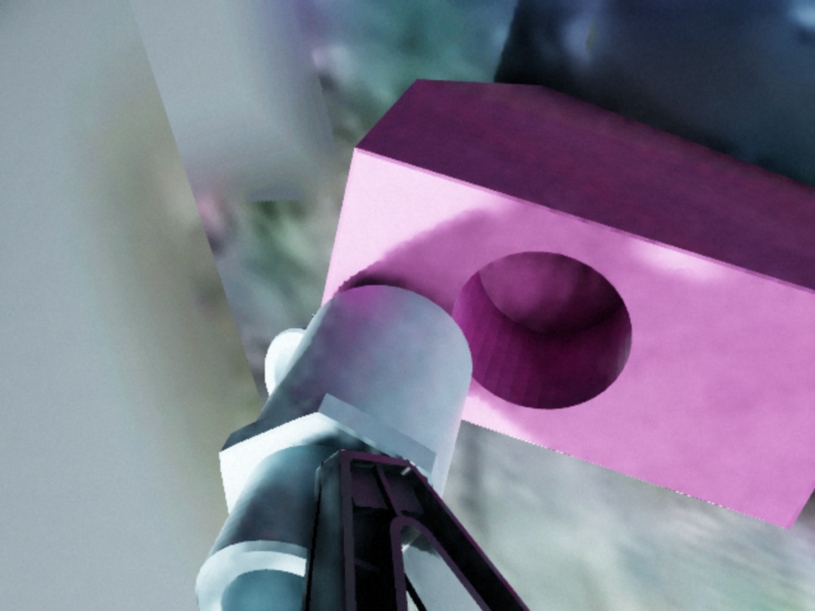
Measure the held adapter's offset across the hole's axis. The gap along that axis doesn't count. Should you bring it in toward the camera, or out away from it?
In toward the camera
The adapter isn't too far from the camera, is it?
Yes, it is.
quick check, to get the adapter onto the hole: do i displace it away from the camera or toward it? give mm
toward the camera, 13 mm
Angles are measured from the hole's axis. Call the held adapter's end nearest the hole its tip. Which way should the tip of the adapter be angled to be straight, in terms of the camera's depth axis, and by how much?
Away from the camera, 2°
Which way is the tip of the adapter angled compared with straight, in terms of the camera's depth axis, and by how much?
Toward the camera, 2°
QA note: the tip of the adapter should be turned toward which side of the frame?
Right
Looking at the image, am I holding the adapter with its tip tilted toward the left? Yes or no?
Yes
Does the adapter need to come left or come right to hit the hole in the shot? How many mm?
Right, 24 mm
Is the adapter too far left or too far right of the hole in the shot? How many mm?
Left, 24 mm
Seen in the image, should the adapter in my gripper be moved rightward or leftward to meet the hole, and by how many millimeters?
Rightward, 24 mm
